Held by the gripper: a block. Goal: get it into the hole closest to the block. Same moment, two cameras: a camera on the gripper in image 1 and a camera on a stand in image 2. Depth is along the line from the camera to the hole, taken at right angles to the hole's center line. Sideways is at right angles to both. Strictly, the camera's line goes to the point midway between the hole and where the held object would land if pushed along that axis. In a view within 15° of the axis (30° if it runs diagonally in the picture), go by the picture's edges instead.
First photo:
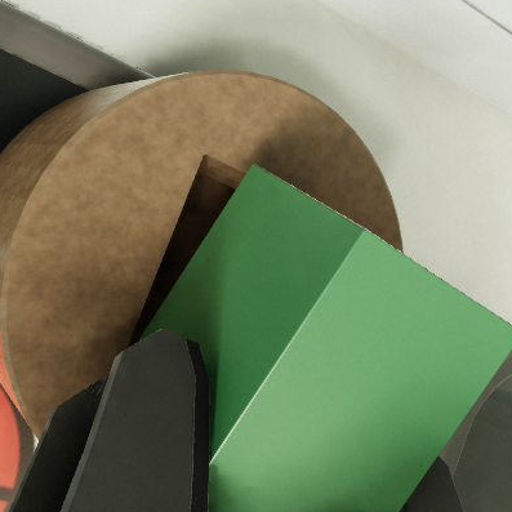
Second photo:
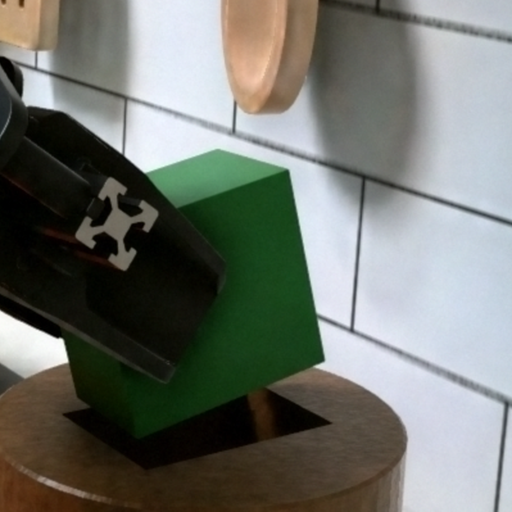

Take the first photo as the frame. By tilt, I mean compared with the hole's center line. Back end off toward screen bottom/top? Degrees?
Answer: Toward screen bottom, 13°
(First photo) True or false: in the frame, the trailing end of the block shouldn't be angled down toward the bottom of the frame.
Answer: True
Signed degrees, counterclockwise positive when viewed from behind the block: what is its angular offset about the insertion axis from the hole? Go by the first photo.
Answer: -7
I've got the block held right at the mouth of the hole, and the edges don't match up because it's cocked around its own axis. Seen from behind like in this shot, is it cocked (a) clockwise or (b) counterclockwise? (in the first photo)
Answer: a
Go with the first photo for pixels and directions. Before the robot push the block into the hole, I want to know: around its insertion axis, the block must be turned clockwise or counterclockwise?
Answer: Counterclockwise
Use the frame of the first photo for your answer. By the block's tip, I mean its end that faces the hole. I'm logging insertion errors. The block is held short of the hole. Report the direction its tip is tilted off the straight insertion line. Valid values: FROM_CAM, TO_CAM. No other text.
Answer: FROM_CAM
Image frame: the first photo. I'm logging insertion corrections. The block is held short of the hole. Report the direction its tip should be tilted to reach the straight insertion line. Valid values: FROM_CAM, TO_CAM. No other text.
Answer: TO_CAM
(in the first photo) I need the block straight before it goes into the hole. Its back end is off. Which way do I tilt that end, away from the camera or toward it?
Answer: Away from the camera.
